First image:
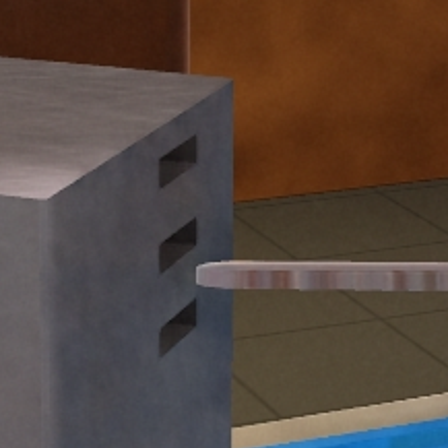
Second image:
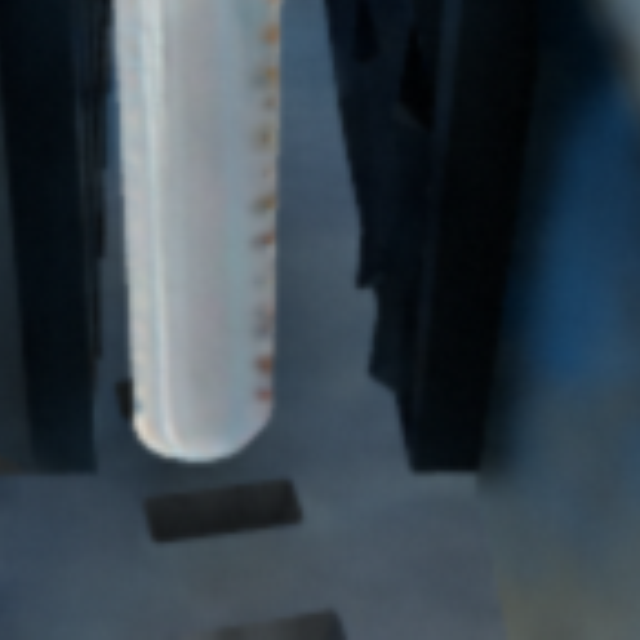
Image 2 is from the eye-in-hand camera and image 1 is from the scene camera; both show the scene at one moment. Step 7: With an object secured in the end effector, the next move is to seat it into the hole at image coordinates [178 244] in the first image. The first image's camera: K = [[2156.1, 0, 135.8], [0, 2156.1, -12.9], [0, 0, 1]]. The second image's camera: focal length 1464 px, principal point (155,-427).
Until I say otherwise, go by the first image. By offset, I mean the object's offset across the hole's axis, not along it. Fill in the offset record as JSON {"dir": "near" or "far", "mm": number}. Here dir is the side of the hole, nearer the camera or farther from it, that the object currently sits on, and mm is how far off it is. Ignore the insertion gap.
{"dir": "far", "mm": 2.3}
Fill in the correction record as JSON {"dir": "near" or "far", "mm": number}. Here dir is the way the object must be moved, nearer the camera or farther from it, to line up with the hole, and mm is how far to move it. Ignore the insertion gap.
{"dir": "near", "mm": 2.3}
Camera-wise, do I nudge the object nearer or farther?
nearer
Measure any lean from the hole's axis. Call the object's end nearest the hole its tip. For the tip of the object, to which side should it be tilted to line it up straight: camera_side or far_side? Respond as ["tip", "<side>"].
["tip", "far_side"]
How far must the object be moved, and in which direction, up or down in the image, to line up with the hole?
2.9 mm up
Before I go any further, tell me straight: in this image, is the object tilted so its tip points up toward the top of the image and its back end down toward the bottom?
No
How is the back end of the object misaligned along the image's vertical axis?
Tilted up
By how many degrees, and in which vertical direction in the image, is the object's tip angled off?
7° down
